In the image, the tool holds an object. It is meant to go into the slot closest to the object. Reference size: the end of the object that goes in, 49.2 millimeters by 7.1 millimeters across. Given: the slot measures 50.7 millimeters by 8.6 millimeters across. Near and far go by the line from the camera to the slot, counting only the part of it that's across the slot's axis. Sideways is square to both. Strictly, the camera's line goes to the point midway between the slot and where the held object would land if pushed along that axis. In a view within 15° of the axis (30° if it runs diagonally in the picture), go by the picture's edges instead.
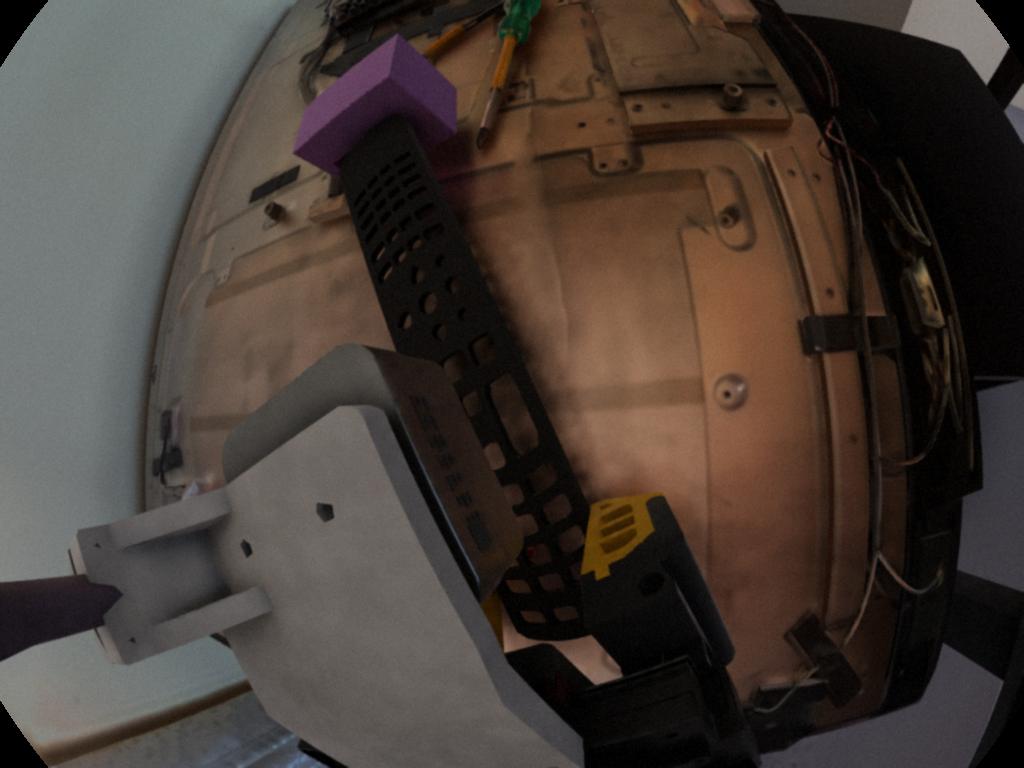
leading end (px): (368, 137)
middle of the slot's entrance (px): (365, 146)
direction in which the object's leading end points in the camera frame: [-0.40, -0.89, 0.19]
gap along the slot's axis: 3.4 mm
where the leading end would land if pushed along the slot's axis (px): (368, 133)
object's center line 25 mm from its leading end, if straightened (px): (363, 170)
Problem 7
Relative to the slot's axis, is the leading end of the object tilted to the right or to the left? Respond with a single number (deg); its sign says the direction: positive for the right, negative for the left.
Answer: -18
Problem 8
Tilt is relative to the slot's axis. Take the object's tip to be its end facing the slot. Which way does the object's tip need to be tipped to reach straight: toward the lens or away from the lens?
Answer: Toward the lens, by 8°.
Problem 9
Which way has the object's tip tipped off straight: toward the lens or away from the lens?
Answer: Away from the lens, by 8°.
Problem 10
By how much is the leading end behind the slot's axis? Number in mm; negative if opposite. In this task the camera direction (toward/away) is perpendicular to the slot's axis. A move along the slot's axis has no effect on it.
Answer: -10.9
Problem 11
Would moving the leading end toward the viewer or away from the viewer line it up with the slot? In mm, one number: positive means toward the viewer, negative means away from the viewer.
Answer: -10.9
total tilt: 20°
